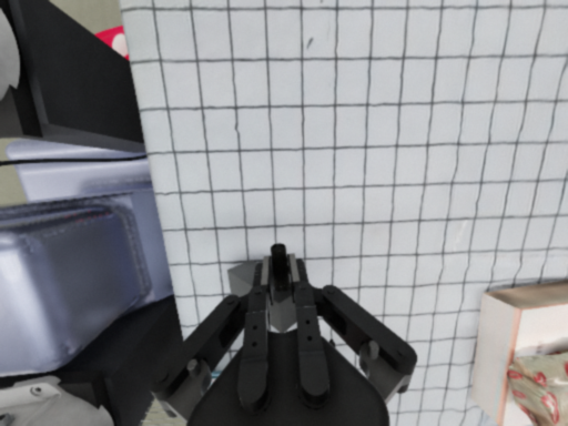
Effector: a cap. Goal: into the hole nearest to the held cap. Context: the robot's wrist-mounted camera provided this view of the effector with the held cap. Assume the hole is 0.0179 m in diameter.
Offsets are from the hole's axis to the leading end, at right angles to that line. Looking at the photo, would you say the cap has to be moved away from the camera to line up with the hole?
Yes
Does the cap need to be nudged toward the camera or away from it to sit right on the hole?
Away from it
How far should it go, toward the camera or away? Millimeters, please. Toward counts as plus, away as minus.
-6.8 mm
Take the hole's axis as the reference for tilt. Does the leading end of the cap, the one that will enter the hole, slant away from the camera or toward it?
away
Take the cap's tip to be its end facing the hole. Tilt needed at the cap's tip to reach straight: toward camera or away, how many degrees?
Toward, 10°
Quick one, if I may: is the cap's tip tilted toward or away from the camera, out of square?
Away
